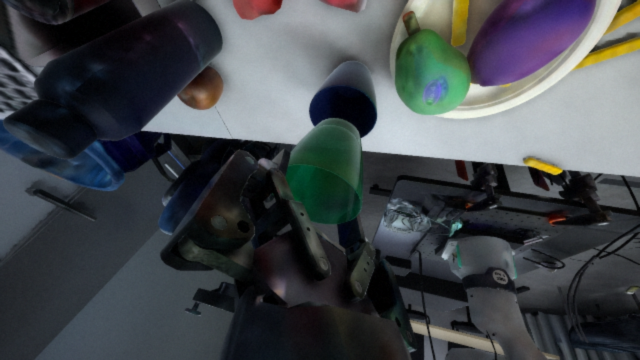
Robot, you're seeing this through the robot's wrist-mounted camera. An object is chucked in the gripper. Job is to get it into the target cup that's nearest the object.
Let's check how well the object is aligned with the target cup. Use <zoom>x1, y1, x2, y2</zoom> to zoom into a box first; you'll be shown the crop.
<zoom>200, 40, 420, 260</zoom>
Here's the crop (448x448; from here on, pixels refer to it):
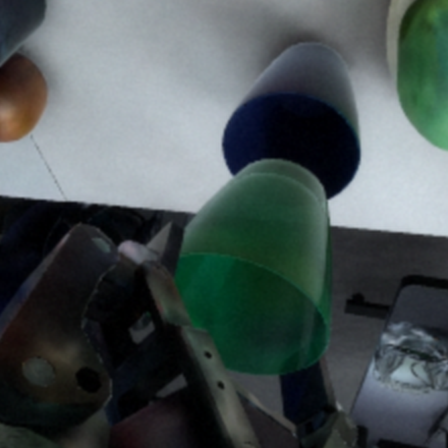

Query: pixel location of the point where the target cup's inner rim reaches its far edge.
(276,202)

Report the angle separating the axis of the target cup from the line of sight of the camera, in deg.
38°

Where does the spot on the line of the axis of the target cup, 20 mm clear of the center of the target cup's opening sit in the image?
(283,178)

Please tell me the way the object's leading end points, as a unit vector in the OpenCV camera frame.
[0.26, -0.73, 0.63]

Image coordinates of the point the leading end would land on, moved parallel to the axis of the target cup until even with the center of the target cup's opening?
(290,155)

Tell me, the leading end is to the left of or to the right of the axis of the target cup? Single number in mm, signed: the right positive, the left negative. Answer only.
0.8

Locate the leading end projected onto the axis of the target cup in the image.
(277,200)

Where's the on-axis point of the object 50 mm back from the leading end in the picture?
(254,269)

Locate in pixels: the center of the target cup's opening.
(289,155)

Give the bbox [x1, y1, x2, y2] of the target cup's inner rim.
[225, 93, 357, 205]

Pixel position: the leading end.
(278,200)

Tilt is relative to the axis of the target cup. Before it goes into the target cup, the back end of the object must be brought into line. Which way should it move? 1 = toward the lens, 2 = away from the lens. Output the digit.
2

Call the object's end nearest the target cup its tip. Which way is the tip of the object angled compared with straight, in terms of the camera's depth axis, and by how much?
Away from the camera, 4°

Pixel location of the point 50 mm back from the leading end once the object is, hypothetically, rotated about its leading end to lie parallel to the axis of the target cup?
(258,275)

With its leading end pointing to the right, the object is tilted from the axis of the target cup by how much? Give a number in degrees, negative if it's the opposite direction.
3

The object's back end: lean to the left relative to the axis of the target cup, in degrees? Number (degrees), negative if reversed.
3

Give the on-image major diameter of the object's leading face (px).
98 px

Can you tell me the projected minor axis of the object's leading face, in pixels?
77 px
